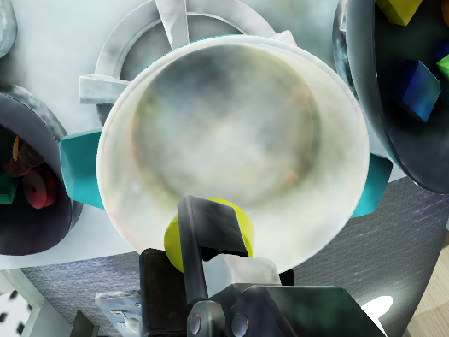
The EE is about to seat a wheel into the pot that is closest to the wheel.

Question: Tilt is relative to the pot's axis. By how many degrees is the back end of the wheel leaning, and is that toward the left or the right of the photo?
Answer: 15°, toward the left.
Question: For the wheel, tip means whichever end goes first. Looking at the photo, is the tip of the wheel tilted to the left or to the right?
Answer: To the right.
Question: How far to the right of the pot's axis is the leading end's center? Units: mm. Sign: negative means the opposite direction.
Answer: -14
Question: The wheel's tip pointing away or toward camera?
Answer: away
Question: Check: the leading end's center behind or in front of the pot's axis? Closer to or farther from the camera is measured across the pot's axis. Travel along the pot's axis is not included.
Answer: Behind
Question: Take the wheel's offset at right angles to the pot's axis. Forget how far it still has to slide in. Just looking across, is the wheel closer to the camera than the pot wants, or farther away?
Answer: farther away
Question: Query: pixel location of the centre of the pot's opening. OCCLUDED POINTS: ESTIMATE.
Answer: (240, 189)
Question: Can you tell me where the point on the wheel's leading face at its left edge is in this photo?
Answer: (175, 232)
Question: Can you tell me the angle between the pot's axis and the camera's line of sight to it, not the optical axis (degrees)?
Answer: 32
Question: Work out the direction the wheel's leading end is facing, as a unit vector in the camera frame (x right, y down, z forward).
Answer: [0.23, -0.36, 0.90]
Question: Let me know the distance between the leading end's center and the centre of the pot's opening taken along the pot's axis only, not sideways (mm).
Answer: 6
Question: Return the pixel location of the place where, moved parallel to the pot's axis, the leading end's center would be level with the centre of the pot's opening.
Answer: (213, 225)
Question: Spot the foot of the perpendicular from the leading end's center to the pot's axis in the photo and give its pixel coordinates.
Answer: (242, 197)
